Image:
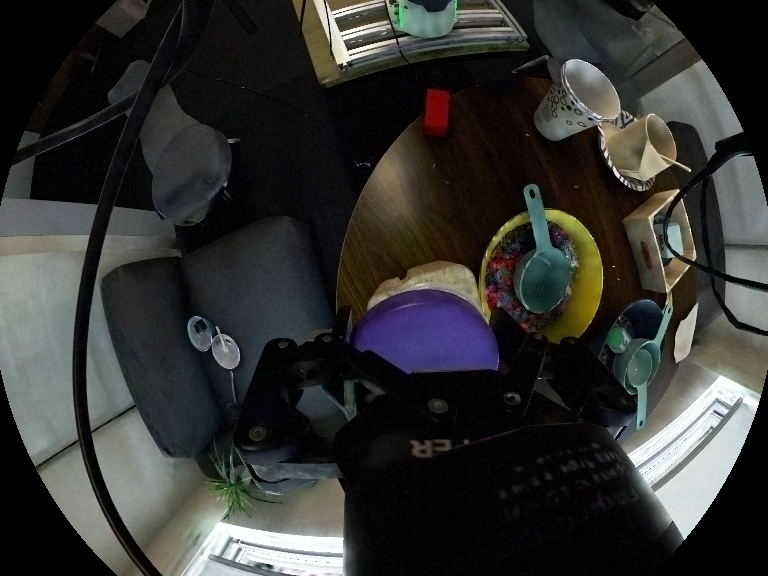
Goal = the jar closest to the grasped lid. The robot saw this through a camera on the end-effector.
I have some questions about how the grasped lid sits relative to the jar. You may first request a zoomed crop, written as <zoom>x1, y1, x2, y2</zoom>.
<zoom>290, 230, 530, 470</zoom>
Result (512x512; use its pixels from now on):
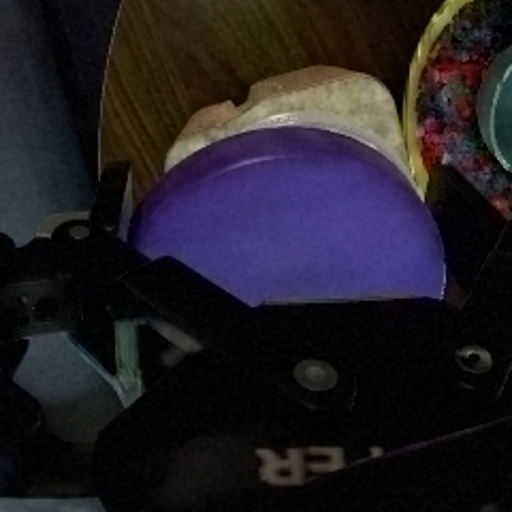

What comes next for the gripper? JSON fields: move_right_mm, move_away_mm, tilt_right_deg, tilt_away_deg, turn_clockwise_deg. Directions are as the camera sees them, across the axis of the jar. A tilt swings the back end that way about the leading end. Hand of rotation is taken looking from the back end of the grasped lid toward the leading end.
{"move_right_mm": 13.0, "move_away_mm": 5.1, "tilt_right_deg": -1, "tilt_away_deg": -14, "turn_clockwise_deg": 0}
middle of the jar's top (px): [310, 240]
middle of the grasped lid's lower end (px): [279, 278]
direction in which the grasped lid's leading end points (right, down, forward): [-0.03, -0.36, 0.93]
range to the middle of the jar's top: 20.8 cm
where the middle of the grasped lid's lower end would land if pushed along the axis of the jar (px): [272, 237]
